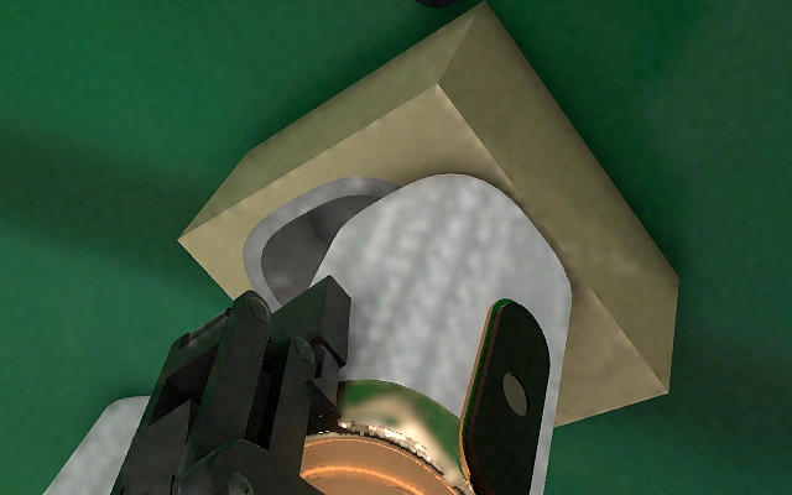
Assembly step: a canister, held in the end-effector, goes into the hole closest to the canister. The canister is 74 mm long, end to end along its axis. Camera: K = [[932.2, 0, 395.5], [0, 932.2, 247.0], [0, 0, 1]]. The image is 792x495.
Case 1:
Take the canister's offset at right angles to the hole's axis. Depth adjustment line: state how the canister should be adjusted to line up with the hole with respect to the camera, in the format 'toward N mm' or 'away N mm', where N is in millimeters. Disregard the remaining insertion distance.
away 17.3 mm
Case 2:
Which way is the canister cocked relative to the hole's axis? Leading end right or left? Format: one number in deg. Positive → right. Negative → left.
-2
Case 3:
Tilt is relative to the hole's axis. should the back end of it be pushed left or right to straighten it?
left
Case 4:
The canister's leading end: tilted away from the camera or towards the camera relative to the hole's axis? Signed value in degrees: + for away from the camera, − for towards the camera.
2
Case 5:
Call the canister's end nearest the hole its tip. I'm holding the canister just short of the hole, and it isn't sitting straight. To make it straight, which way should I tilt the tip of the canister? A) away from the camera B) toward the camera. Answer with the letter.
B
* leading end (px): (451, 273)
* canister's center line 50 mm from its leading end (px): (397, 435)
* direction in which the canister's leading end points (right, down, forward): [0.24, -0.58, 0.78]
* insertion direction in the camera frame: [0.29, -0.58, 0.76]
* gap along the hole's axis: 1.8 mm
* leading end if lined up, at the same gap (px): (366, 295)
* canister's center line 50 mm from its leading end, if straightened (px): (385, 436)
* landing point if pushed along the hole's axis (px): (452, 268)
